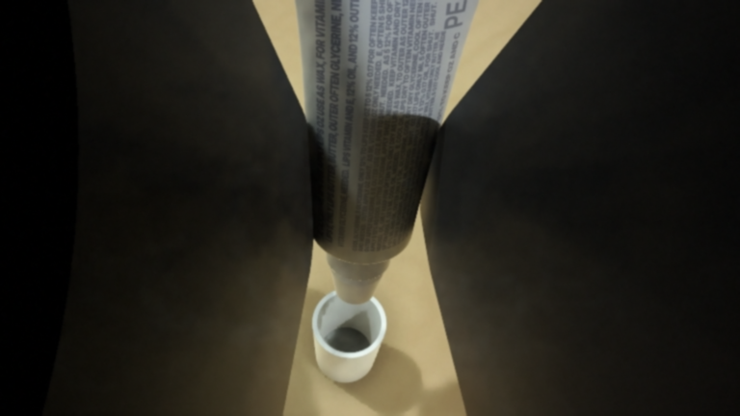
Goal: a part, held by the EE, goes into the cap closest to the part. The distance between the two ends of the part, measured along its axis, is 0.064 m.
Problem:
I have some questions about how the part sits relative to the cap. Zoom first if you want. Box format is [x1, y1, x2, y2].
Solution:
[210, 96, 530, 416]
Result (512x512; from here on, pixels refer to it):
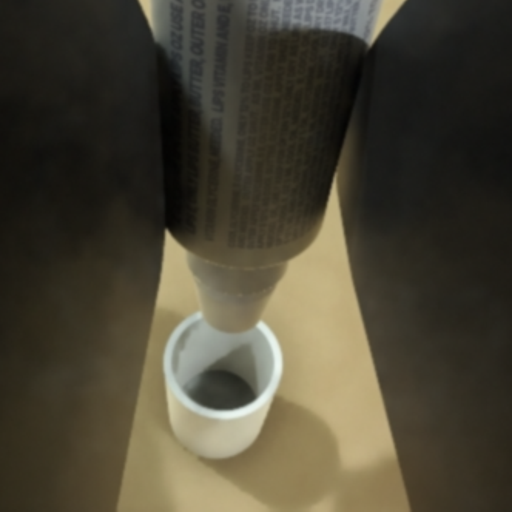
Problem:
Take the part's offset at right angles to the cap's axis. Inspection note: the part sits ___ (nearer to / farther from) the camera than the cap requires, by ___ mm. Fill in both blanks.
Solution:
Nearer to, 1.6 mm
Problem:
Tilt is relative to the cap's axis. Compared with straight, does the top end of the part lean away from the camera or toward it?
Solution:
away
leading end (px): (231, 311)
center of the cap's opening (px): (223, 360)
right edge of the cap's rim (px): (273, 368)
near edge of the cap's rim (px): (215, 410)
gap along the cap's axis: 17.2 mm
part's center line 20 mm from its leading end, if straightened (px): (246, 212)
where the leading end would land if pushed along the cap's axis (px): (222, 372)
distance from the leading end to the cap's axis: 1.6 mm
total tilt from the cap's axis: 12°
